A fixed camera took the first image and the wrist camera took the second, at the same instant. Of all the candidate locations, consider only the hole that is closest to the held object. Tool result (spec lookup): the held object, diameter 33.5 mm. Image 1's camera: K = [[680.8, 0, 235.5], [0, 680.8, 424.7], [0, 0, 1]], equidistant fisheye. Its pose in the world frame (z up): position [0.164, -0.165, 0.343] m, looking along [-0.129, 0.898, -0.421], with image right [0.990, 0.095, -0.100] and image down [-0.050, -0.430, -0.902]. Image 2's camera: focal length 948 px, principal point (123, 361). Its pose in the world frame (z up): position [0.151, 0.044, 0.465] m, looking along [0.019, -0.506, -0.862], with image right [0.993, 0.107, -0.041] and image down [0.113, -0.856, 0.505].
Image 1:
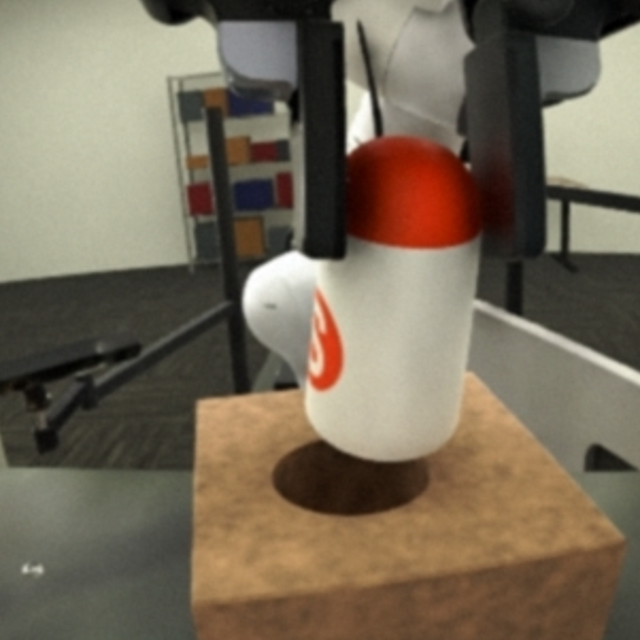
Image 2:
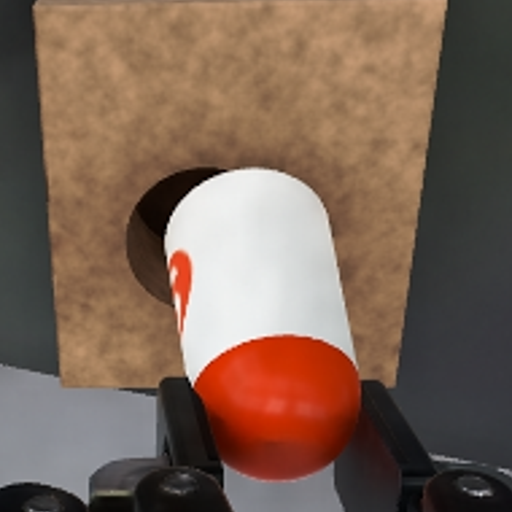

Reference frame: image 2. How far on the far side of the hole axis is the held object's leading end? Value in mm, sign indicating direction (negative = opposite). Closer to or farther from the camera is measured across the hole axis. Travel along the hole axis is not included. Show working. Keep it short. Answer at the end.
Image 2: leading end at (245, 230), hole at (203, 243)
Image 1: leading end at (381, 415), hole at (351, 472)
Let g be the gap along the axis, d the offset away from image 2's camera, and s the offset to the right in image 2
s ≈ 9.0 mm
In image 2 it looks -1.7 mm out along the axis: 0.4 g + 0.92 d - 0.05 s = -1.7
In image 1 it looks 12.2 mm out along the axis: 0.87 g - 0.47 d + 0.15 s = 12.2
Solving: g = 9.5 mm, d = -5.5 mm
Answer: -5.5

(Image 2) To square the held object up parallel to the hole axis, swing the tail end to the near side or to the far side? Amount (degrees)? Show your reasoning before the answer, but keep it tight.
If it were straight, the held object would be seen about 23° from end-on
It's seen about 38° from end-on
Its tail end leans 38 - 23 = 15° to the far side, so its leading end points to the near side
Answer: near side, 15 degrees
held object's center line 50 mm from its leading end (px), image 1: (404, 197)
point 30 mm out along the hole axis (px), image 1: (346, 338)
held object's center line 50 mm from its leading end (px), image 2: (277, 411)
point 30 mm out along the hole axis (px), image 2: (208, 305)
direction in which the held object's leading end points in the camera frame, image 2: [-0.02, -0.71, 0.70]
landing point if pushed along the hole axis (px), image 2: (242, 213)
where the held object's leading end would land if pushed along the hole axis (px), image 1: (381, 453)
